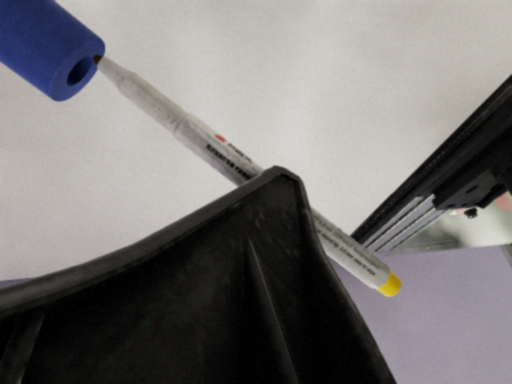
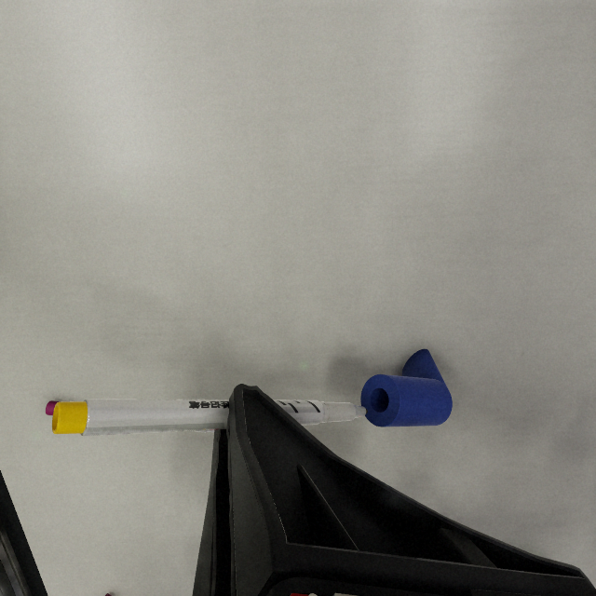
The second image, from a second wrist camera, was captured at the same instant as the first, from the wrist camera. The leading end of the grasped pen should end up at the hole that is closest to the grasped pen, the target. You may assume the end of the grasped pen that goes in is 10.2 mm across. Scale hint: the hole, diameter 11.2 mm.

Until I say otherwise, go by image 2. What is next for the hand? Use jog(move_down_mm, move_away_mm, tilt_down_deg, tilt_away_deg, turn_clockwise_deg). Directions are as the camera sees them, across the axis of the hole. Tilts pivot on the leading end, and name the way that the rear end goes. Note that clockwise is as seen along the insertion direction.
jog(-5.2, -6.0, -1, 0, 0)
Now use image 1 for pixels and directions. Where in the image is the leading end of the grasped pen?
(94, 56)
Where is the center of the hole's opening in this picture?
(79, 71)
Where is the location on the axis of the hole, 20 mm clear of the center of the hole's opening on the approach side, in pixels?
(135, 113)
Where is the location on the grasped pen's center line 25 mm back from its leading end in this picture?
(164, 111)
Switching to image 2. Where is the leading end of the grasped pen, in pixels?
(366, 411)
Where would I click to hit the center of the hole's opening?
(379, 400)
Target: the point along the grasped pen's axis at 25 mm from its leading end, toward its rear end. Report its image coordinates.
(327, 412)
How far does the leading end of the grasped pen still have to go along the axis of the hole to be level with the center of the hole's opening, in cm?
0.2 cm
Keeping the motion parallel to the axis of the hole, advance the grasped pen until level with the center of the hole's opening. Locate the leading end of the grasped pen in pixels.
(369, 411)
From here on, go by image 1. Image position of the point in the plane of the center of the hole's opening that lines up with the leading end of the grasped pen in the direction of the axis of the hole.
(87, 51)
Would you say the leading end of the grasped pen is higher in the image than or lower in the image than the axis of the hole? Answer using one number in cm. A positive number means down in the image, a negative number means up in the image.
-0.6
